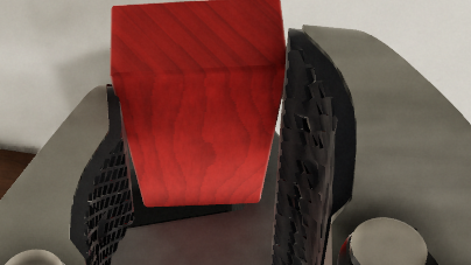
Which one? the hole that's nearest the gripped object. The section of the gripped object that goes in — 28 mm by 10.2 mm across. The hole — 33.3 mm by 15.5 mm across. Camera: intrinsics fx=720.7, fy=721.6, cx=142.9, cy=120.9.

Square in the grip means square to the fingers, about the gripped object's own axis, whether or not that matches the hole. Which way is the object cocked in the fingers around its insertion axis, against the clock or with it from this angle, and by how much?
Against the clock, 2°
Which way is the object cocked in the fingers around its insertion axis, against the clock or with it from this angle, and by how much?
Against the clock, 2°
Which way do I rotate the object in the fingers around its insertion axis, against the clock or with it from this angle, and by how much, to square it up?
With the clock, 2°
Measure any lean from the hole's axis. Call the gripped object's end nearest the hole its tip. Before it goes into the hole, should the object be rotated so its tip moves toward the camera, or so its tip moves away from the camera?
It should be rotated so its tip moves toward the camera.
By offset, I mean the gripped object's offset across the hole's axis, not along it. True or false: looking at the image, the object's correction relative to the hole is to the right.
False
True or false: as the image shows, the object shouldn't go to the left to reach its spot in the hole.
False
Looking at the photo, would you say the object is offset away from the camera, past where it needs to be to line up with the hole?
No
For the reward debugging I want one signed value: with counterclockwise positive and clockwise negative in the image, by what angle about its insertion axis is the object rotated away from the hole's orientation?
-8°
